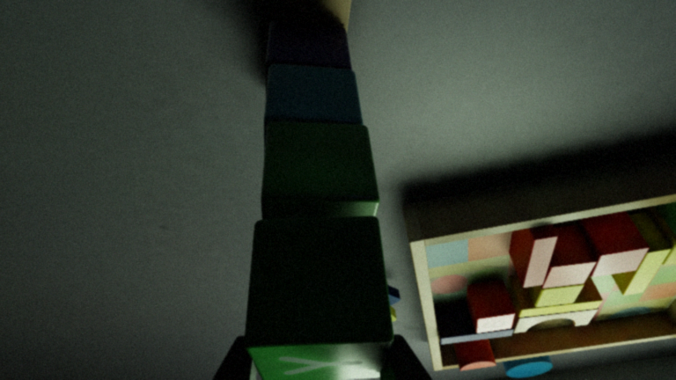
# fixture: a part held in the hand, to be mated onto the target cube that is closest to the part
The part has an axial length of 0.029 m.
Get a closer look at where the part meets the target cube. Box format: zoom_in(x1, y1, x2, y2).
zoom_in(190, 140, 430, 380)
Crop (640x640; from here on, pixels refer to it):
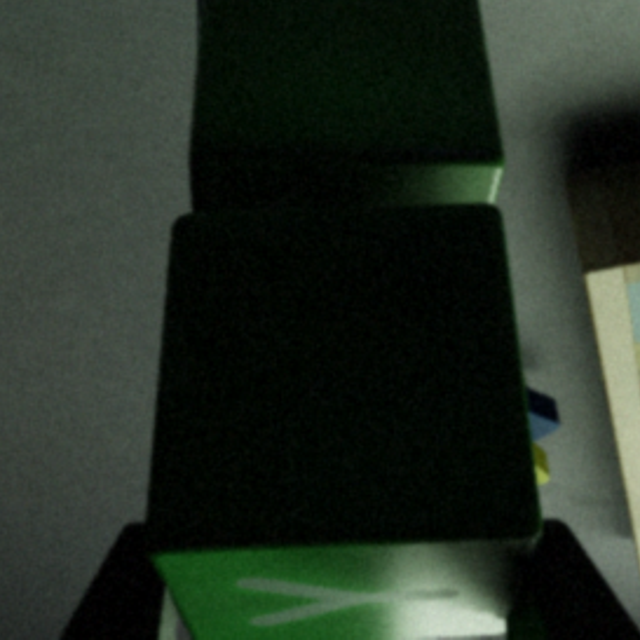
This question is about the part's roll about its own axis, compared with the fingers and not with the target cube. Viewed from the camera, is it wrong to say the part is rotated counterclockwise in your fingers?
No
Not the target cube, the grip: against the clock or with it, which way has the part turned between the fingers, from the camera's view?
against
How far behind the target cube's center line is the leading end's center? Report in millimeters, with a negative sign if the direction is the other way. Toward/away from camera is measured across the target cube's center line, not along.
0.3
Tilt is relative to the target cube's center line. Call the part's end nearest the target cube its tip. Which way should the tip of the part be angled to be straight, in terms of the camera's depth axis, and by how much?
Away from the camera, 4°
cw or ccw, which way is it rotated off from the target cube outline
ccw
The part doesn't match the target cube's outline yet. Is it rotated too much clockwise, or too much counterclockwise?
It's rotated too much counterclockwise.
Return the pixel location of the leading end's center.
[342, 286]
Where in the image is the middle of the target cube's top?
[341, 252]
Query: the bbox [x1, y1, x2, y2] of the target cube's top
[185, 153, 511, 332]
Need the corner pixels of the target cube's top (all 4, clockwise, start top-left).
[185, 153], [511, 158], [466, 332], [197, 331]
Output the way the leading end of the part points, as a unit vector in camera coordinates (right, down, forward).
[-0.05, -0.79, 0.61]
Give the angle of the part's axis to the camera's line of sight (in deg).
60 degrees
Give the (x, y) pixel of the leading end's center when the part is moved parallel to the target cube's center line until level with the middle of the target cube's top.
[341, 254]
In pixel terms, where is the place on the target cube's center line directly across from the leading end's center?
[342, 284]
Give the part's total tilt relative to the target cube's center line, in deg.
4 degrees
